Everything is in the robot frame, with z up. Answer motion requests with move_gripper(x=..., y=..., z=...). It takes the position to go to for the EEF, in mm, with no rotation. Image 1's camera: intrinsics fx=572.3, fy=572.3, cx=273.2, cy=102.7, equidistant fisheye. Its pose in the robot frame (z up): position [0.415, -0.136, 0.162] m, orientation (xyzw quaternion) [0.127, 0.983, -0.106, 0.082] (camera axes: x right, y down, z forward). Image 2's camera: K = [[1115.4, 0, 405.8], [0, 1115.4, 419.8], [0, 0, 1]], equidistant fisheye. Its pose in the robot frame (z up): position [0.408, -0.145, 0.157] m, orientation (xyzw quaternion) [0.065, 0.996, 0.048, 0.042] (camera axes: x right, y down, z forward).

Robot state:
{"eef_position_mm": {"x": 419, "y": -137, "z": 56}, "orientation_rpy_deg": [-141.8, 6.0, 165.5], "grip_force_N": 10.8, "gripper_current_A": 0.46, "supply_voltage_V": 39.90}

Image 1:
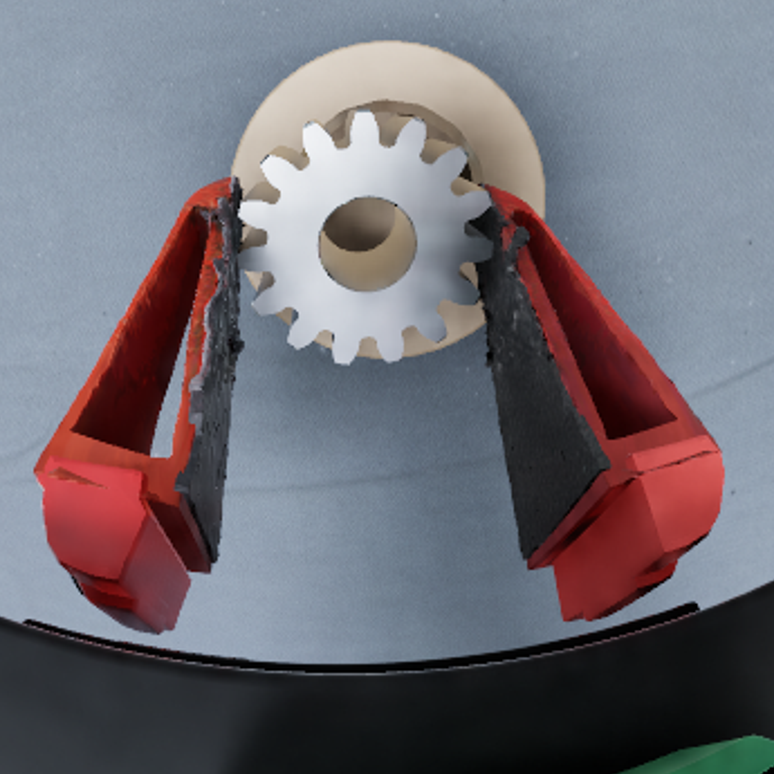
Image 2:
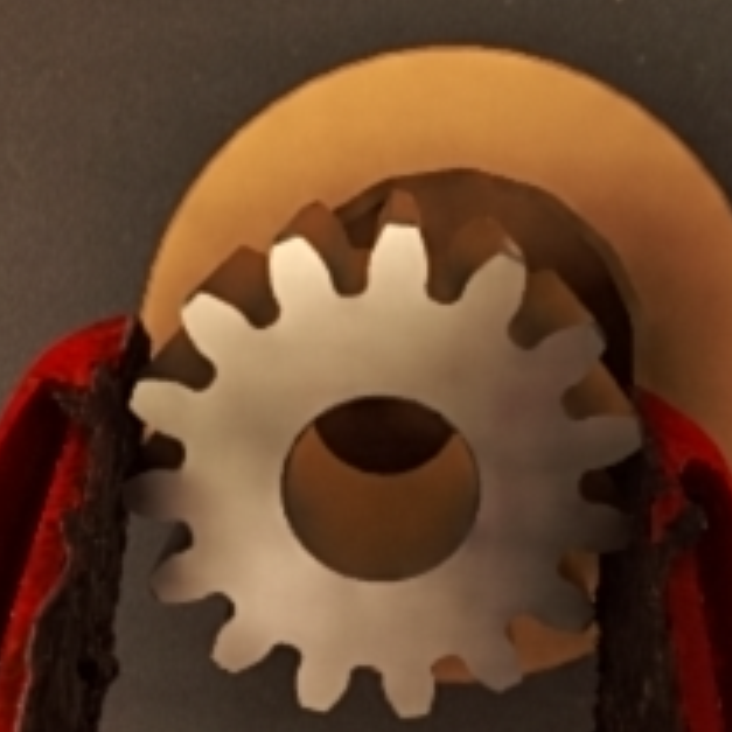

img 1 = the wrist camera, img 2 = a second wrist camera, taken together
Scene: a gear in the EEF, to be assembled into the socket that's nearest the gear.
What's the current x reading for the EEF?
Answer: 419 mm

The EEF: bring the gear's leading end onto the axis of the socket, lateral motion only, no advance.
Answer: move_gripper(x=412, y=-139, z=56)
